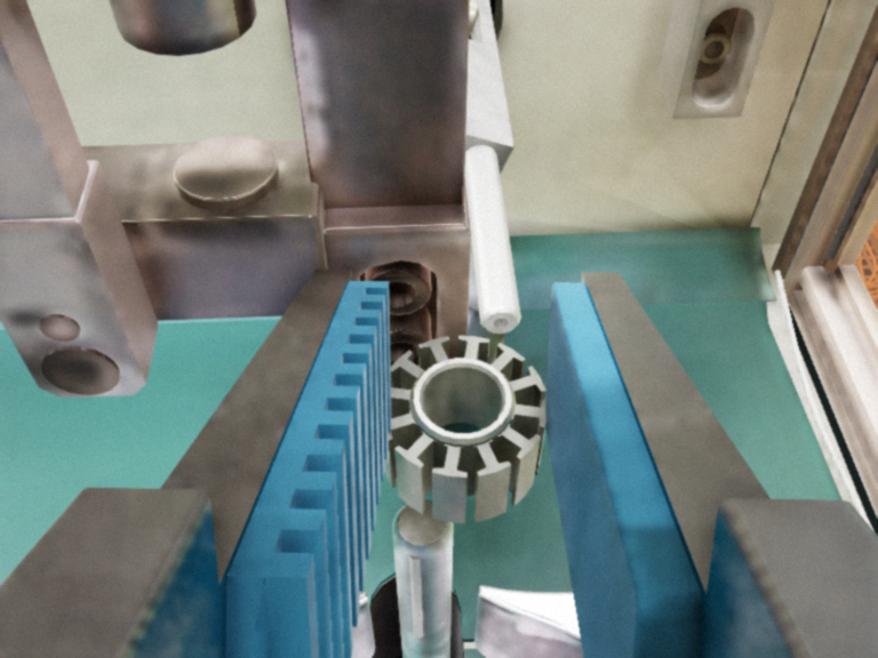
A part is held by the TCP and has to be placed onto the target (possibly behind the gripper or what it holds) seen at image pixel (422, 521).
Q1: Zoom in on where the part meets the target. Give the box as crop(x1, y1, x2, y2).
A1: crop(370, 360, 590, 580)
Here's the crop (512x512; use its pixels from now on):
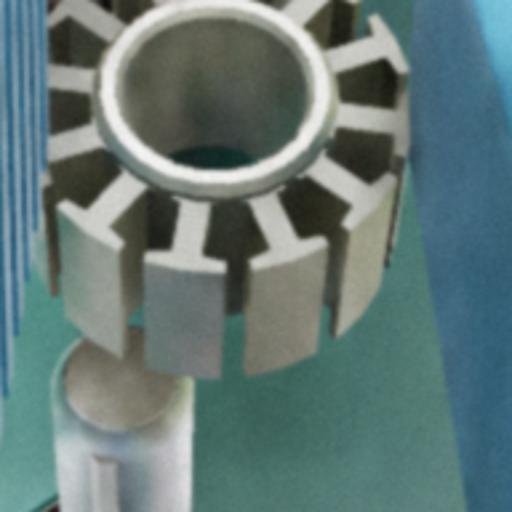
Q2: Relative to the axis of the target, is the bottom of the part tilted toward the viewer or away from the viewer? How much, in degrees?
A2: 1° away
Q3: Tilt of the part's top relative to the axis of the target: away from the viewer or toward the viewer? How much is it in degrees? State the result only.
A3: 1° toward
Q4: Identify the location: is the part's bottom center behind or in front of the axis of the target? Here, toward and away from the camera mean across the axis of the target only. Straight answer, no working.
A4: Behind
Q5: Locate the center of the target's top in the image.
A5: x=122, y=376
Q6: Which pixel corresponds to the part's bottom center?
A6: x=210, y=222
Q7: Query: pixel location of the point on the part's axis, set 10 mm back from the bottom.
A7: x=214, y=104
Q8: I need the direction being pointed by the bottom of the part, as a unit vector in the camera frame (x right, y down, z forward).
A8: [0.00, 0.63, 0.78]
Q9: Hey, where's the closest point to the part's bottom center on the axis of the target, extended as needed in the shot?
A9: x=118, y=258
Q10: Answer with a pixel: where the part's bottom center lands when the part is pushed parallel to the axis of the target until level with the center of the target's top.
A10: x=206, y=341
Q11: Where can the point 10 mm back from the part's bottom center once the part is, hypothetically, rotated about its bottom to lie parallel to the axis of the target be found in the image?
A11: x=215, y=99
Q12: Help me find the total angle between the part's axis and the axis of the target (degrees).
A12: 1
